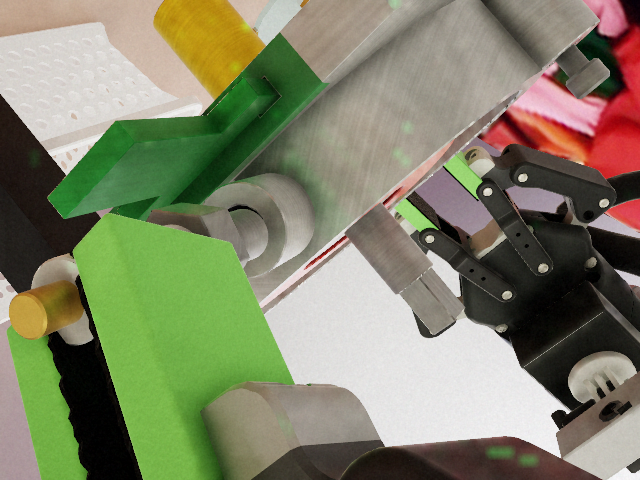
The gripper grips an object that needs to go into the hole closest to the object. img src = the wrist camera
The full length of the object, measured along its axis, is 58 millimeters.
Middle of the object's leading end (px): (246, 233)
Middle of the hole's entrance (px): (241, 230)
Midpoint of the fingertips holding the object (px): (121, 289)
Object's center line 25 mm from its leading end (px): (175, 260)
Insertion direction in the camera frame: [0.33, -0.17, 0.93]
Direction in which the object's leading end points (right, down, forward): [0.37, -0.18, 0.91]
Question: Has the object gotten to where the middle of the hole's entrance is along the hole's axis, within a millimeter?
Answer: No
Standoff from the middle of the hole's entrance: 5.4 mm
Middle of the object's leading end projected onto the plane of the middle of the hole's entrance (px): (257, 229)
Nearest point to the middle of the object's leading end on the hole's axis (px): (229, 235)
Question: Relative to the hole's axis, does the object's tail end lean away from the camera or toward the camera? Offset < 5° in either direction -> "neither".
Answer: neither
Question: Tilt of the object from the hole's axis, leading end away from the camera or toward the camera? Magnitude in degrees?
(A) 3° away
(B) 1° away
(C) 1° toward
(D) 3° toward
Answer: D
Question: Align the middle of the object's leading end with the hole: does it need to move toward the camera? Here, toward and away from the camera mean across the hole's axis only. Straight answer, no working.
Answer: No
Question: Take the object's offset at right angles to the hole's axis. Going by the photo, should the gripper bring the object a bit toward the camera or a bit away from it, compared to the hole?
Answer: A bit away from the camera, 3.5 mm.
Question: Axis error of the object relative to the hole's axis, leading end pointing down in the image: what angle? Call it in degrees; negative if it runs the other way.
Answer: 0
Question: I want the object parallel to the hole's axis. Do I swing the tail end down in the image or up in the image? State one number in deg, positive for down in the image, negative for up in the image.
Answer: 0
